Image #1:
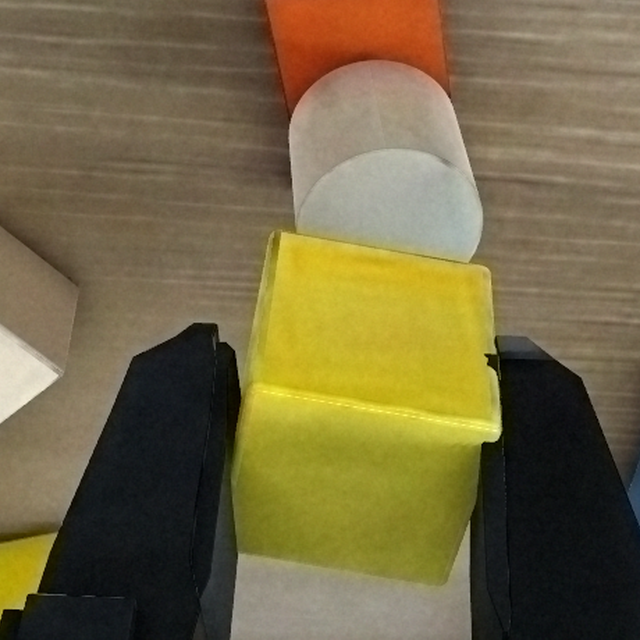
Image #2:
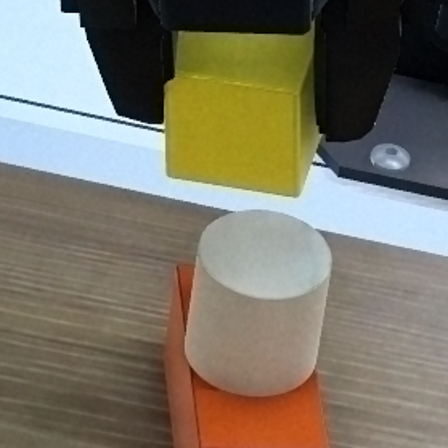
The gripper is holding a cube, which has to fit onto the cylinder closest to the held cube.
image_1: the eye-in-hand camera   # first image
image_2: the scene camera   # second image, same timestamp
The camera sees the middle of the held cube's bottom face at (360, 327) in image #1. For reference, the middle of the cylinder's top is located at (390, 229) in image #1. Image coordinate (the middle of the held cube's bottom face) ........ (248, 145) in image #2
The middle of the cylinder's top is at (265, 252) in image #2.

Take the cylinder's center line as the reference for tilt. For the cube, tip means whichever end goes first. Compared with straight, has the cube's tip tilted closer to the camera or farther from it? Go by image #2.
Farther from the camera.
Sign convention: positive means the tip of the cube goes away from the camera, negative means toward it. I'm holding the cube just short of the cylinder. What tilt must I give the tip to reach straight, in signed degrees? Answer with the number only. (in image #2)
-2.1
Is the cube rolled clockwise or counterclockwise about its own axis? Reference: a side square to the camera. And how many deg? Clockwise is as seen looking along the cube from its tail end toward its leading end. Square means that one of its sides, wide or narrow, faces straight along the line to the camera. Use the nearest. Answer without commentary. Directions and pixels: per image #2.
clockwise, 14.0 degrees
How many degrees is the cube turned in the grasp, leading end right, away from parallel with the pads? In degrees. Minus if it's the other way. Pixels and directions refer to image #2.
0.0
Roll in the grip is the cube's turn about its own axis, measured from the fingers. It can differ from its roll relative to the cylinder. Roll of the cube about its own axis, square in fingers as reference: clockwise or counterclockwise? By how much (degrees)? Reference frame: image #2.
clockwise, 10.9 degrees
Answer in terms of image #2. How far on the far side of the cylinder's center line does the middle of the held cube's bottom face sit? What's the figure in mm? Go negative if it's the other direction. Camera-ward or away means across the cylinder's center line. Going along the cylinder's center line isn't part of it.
3
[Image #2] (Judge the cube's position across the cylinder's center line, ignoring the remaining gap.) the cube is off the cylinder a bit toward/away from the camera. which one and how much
away, 3 mm
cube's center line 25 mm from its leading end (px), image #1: (354, 467)
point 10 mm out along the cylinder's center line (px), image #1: (397, 268)
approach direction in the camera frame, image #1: [-0.04, -0.52, 0.86]
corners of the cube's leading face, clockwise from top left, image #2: (198, 92), (330, 113), (300, 200), (164, 178)
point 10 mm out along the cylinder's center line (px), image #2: (271, 218)
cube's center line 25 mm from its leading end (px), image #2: (247, 53)
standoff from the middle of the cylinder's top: 27 mm
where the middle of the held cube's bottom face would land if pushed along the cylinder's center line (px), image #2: (234, 239)
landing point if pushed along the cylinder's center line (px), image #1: (345, 216)
